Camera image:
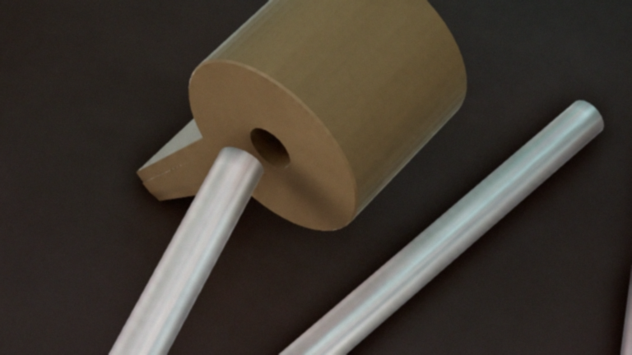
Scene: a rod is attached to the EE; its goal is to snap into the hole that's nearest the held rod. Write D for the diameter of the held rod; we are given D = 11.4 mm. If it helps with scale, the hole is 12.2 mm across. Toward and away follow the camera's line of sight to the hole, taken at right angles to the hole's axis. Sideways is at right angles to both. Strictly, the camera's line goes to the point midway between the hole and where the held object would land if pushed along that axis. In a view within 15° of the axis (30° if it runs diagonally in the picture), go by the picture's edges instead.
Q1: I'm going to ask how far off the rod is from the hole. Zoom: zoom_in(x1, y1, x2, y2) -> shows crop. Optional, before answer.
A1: zoom_in(80, 110, 290, 320)
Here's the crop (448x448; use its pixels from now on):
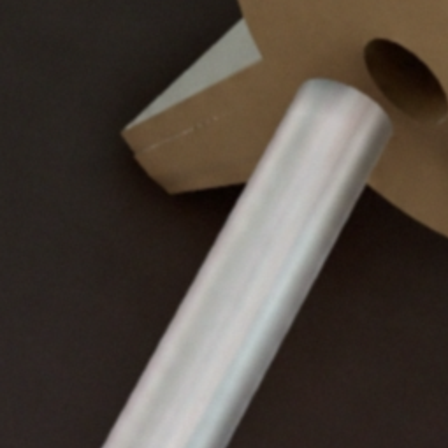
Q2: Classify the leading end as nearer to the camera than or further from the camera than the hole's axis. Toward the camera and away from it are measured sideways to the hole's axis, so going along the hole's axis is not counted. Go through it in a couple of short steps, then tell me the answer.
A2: Leading end at [346, 110], hole at [406, 81]
Gap along the axis ≈ 7.2 mm
Pushed straight in, it lands at [387, 70]
Its miss has a component of 5.6 px further from the camera
Scale that way ≈ 4.17 px/mm
Offset = 5.6 / 4.17 = 1.3 mm
Answer: further
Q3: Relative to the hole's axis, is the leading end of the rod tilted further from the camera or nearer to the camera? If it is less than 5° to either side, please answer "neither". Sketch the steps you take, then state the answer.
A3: If it were straight, the rod would be seen about 63° from end-on
It's seen about 63° from end-on
Its tail end leans 63 - 63 = 0°
Answer: neither
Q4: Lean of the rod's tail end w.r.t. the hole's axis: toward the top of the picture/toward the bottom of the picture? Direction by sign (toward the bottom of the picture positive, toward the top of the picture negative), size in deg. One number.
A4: 15
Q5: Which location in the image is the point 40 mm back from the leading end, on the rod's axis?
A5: [186, 405]
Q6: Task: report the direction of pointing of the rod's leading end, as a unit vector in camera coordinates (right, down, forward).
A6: [0.41, -0.79, 0.46]
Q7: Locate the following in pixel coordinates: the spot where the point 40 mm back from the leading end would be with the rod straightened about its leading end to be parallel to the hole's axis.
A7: [105, 344]
